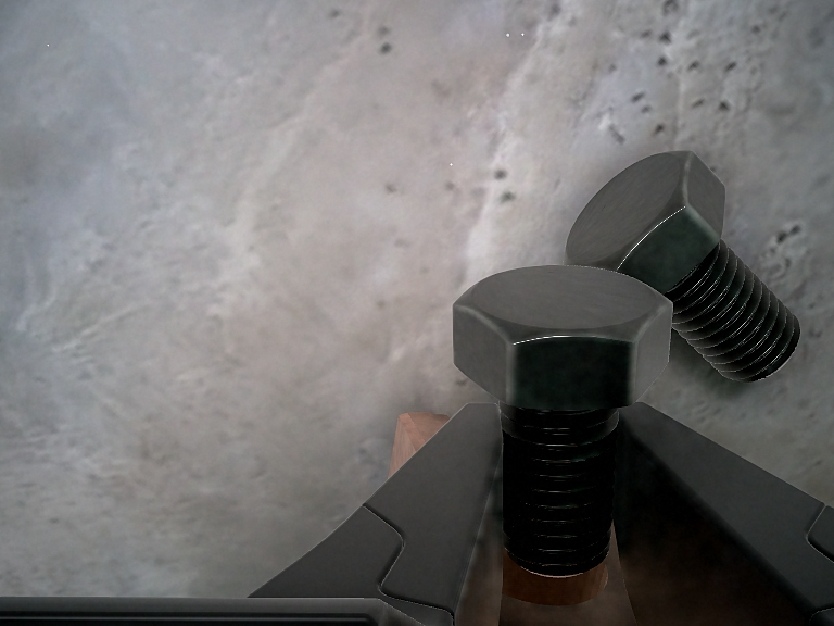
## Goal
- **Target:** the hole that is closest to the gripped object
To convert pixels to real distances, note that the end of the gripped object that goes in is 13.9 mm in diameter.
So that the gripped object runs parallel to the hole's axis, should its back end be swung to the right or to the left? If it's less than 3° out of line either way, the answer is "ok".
Right
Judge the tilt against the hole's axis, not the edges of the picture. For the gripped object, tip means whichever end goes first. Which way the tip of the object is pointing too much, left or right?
It points too much to the right.
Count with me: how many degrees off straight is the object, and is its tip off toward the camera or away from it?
6 degrees, away from the camera.
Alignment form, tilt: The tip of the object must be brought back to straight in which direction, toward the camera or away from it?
The tip must be brought back 6° toward the camera.
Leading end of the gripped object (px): [555, 547]
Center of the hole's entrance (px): [531, 555]
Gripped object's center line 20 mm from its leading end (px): [560, 405]
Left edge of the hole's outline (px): [456, 533]
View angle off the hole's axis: 58°
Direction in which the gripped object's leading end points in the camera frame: [0.03, 0.93, 0.37]
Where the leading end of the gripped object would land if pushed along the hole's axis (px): [552, 560]
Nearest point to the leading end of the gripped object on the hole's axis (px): [534, 542]
